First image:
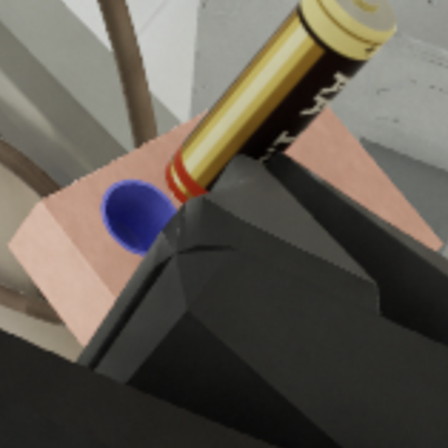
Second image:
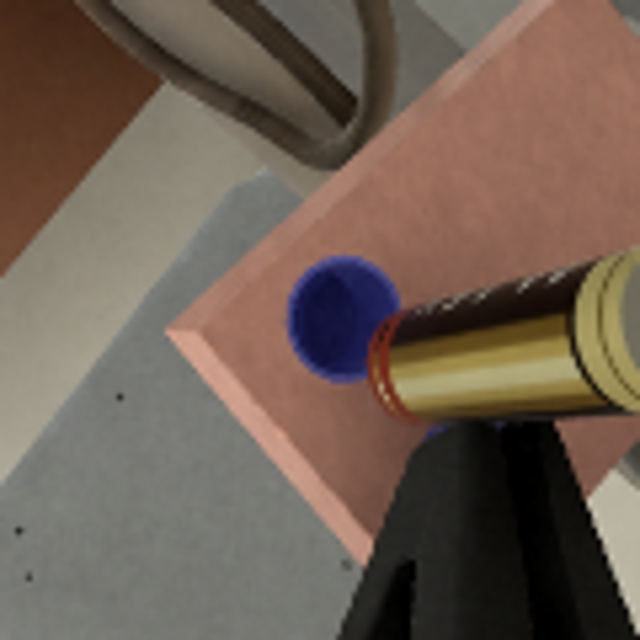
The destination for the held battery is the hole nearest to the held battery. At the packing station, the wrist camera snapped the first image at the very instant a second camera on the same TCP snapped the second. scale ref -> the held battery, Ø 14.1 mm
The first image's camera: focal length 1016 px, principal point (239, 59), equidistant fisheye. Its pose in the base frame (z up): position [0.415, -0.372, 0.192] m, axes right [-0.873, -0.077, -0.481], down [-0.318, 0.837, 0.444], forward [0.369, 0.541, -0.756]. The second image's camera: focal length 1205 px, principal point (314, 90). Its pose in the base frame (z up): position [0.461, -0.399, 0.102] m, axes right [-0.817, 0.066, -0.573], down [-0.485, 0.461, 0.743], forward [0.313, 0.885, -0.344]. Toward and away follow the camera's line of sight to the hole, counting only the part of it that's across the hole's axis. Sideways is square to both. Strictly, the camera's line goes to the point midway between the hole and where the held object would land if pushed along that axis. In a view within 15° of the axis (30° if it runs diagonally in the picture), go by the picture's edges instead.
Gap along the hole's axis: 22 mm
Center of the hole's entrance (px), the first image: (141, 217)
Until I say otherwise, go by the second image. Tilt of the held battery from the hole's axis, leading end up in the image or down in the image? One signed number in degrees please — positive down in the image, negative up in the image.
7
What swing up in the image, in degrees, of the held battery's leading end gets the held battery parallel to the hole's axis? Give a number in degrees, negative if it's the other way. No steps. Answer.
7
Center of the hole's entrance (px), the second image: (345, 318)
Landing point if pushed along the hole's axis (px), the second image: (350, 360)
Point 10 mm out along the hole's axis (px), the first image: (163, 192)
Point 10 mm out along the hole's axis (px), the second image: (373, 318)
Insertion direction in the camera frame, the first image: [-0.49, 0.58, 0.65]
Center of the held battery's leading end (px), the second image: (417, 367)
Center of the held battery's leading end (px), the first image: (197, 187)
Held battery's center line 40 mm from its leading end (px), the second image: (621, 334)
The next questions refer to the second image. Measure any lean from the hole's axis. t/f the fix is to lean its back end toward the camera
true
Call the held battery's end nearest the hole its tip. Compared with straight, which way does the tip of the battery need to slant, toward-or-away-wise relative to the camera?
Away from the camera
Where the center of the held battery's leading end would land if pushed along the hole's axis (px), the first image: (144, 243)
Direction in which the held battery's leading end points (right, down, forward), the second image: [-0.39, 0.28, 0.88]
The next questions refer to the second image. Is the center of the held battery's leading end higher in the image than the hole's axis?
No
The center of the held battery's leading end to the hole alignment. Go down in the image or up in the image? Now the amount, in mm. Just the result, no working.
Up, 6 mm
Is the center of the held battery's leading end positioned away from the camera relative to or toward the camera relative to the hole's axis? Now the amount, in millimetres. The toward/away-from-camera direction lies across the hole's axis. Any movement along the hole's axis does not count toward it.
Away, 1 mm
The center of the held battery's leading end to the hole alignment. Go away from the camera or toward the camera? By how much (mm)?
Toward, 1 mm
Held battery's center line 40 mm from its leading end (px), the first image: (327, 37)
